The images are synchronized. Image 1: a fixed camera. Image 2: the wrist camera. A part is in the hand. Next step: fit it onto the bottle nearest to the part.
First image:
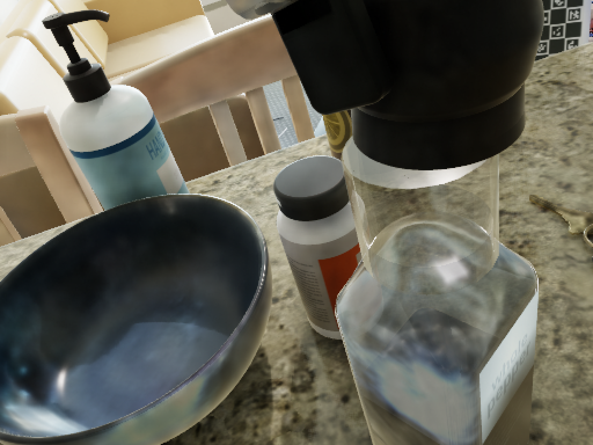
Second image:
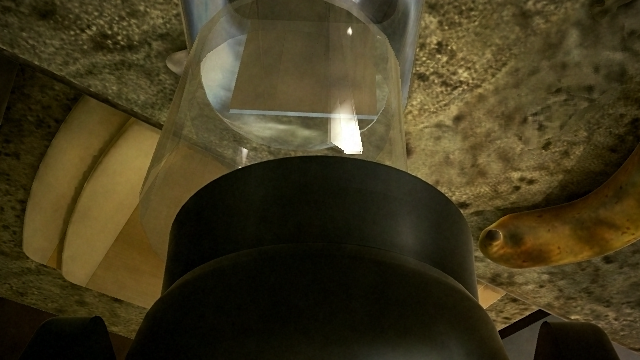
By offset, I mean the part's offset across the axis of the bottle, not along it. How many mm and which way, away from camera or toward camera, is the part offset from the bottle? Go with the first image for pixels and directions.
5.3 mm away from the camera.

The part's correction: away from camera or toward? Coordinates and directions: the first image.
Toward the camera.

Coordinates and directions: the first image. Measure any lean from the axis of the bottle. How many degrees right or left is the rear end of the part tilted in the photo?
2° right.

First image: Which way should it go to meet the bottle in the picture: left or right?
Left
